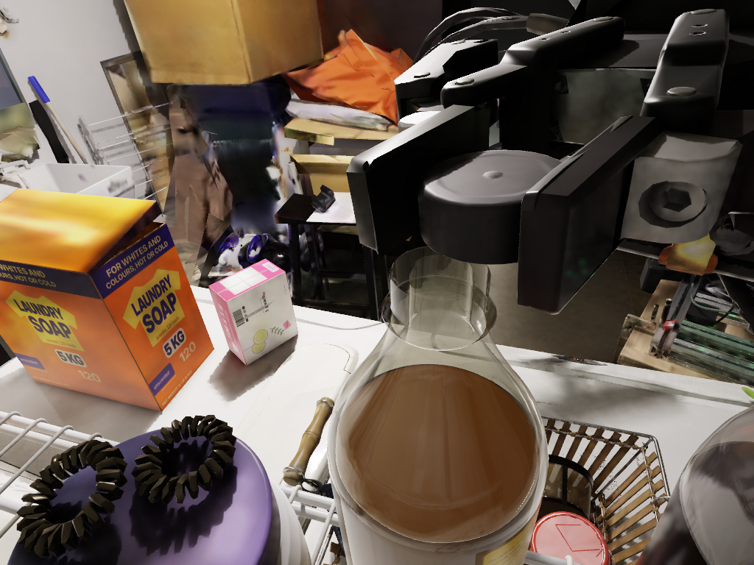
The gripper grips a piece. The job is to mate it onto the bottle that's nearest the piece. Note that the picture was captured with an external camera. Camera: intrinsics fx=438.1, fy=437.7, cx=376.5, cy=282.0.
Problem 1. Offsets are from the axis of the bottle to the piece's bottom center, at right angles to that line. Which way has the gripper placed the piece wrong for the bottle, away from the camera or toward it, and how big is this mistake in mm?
Toward the camera, 4.4 mm.
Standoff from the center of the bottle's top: 14.0 mm
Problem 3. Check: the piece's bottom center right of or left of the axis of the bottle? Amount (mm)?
11.2 mm right
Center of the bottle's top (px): (439, 268)
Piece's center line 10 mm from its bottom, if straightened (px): (496, 181)
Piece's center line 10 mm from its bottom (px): (492, 181)
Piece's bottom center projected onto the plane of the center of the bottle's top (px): (486, 281)
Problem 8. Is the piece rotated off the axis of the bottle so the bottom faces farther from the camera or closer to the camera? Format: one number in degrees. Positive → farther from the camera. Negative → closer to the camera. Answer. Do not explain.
1
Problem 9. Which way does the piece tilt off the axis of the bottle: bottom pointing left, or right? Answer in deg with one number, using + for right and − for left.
4
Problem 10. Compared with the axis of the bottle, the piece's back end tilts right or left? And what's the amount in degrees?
4° left
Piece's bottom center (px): (492, 226)
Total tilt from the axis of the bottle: 4°
